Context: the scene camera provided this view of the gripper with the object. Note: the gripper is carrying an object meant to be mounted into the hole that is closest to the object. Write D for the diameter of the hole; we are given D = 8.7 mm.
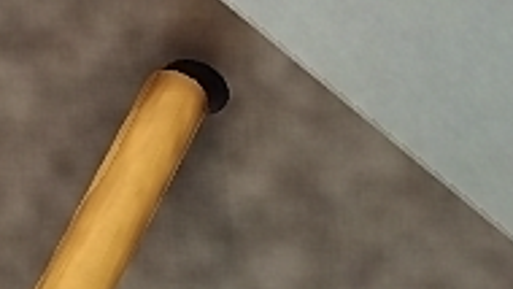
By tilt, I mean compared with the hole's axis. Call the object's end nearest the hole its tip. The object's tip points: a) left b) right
b

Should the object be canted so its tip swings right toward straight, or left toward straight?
Left

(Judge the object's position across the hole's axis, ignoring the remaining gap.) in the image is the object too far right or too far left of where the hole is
too far left

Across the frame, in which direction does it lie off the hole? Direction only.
left

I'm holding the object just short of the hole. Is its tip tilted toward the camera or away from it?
Toward the camera.

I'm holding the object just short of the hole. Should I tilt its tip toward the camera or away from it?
Away from the camera.

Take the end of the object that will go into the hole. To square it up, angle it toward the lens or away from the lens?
Away from the lens

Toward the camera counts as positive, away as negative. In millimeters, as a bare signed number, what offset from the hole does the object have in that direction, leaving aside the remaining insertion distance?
1

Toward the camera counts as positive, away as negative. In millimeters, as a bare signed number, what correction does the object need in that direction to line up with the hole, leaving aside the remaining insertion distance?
-1
